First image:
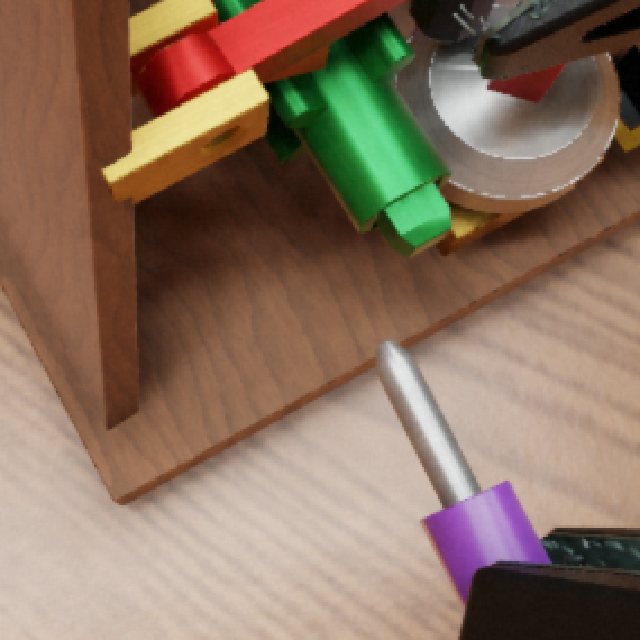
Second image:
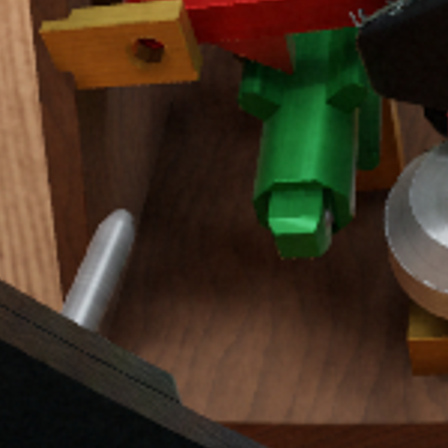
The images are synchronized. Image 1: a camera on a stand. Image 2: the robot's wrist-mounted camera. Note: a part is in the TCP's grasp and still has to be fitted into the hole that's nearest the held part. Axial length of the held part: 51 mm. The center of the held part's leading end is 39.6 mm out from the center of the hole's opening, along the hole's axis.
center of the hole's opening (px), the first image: [225, 140]
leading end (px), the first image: [383, 342]
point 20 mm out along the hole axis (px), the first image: [290, 247]
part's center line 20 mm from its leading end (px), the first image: [446, 467]
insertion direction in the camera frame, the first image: [-0.48, -0.84, 0.25]
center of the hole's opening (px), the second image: [148, 53]
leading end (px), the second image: [123, 214]
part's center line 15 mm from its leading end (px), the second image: [92, 289]
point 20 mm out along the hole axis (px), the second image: [125, 131]
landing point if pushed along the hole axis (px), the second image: [169, 48]
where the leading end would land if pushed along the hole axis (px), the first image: [249, 124]
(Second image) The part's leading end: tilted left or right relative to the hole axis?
right
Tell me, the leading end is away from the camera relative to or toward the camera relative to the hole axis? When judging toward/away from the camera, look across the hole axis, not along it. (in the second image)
toward
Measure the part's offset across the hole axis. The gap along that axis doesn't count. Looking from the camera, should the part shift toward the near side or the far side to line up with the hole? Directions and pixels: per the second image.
Far side
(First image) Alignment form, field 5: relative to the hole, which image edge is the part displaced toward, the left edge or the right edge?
Right edge
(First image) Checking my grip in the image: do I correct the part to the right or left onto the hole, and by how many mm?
Left, 5 mm
